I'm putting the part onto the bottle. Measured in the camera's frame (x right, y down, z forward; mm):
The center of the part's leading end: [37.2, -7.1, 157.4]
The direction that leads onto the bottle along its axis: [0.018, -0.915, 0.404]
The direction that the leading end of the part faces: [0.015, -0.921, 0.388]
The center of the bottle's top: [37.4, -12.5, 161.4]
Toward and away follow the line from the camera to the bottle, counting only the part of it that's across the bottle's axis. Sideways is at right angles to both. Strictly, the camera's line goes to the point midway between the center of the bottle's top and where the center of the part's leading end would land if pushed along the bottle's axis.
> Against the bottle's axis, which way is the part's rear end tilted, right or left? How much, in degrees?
0°
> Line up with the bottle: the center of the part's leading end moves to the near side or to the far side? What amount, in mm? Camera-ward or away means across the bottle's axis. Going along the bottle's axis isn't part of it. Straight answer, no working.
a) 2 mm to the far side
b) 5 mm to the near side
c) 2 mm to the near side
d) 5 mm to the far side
a
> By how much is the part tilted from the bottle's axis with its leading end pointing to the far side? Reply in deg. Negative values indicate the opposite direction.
-1
